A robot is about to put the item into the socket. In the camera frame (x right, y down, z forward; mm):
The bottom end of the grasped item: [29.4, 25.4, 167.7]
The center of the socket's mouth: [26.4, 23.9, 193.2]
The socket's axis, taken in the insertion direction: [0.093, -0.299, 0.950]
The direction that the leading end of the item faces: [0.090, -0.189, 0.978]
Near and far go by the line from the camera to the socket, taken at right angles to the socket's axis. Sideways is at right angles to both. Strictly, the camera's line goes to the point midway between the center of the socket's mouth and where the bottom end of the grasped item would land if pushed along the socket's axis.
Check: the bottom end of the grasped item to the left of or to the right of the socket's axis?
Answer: Right

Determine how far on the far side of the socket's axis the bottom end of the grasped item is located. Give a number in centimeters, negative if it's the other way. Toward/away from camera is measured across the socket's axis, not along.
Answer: -0.54

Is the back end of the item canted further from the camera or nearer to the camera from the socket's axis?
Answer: Nearer

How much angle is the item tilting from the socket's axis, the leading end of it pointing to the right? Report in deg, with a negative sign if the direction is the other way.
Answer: -1.2
